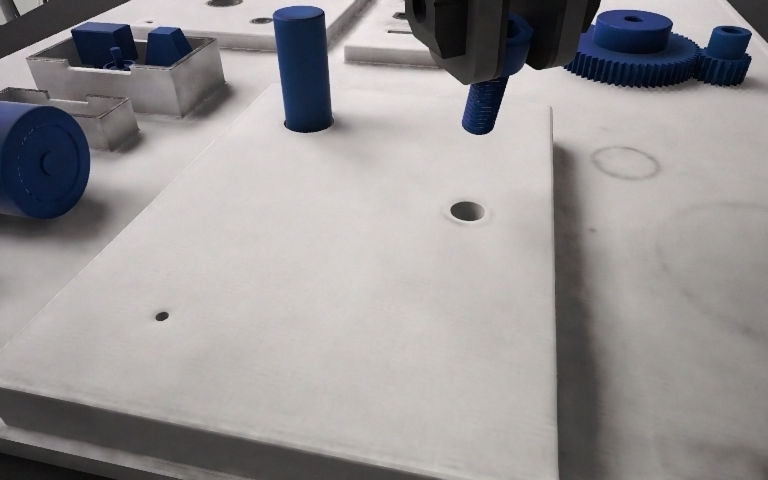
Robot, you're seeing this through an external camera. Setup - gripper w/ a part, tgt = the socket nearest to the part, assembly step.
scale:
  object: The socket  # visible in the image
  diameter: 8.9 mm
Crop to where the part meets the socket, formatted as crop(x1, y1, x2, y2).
crop(310, 0, 560, 250)
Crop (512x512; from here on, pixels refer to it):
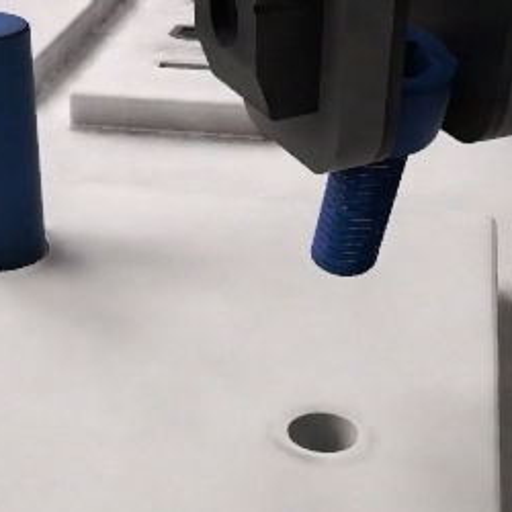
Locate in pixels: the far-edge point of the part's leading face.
(346, 233)
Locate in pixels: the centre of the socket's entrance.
(323, 431)
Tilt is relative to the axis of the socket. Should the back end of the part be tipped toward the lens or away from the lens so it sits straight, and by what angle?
Away from the lens, 17°
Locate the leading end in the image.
(342, 256)
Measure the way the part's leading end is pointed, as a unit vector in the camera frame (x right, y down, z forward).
[-0.07, 0.57, 0.82]
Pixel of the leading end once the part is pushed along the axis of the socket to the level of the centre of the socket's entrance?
(329, 394)
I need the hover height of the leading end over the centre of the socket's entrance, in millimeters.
20.2 mm
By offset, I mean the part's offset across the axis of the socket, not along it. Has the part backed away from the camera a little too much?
Yes
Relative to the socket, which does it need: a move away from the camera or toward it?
toward
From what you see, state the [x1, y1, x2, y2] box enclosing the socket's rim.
[288, 412, 359, 451]
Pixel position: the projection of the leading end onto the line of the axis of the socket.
(337, 288)
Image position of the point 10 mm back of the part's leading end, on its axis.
(360, 192)
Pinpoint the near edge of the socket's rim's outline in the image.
(321, 451)
